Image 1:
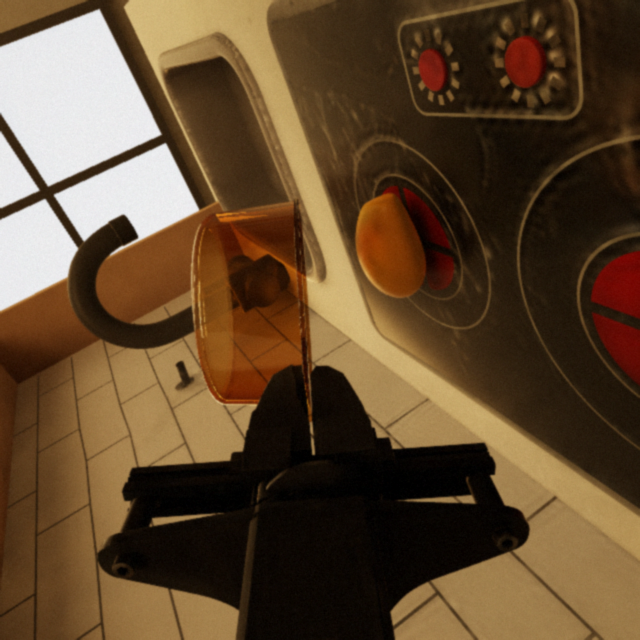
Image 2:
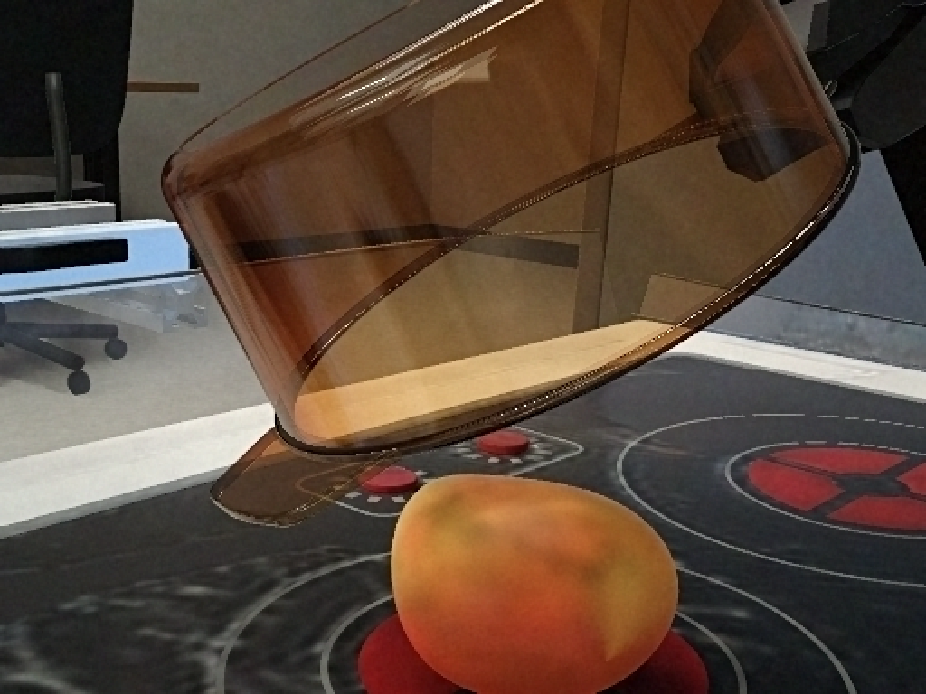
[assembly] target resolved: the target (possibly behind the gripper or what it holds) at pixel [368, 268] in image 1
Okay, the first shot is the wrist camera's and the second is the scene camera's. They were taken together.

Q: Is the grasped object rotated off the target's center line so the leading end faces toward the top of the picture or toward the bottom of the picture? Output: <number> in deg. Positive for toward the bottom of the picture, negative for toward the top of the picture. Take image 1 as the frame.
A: 26
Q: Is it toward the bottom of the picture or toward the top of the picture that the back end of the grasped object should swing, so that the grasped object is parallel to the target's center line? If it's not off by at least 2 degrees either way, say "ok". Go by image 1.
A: Down
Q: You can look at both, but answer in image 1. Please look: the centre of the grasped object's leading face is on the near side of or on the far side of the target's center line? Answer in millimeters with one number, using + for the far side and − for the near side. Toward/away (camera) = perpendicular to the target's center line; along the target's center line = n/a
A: -0.4
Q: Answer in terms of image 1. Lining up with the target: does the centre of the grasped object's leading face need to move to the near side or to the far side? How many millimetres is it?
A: Far side, 0.4 mm
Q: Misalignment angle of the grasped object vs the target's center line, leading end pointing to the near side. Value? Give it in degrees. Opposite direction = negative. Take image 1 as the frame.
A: 15
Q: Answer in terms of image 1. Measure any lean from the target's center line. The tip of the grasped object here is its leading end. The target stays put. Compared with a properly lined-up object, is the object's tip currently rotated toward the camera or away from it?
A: The tip is rotated 15° toward the camera.
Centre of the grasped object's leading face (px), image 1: [306, 303]
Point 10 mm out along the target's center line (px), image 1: [348, 279]
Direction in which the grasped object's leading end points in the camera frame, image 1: [1.00, -0.07, 0.00]
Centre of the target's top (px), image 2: [543, 494]
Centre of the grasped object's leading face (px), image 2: [552, 275]
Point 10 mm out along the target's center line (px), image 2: [547, 426]
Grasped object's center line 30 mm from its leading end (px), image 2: [450, 75]
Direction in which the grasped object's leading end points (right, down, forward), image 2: [0.46, 0.83, 0.31]
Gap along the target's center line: 31.3 mm
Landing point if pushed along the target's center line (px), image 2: [542, 493]
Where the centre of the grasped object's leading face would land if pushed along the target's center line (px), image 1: [368, 267]
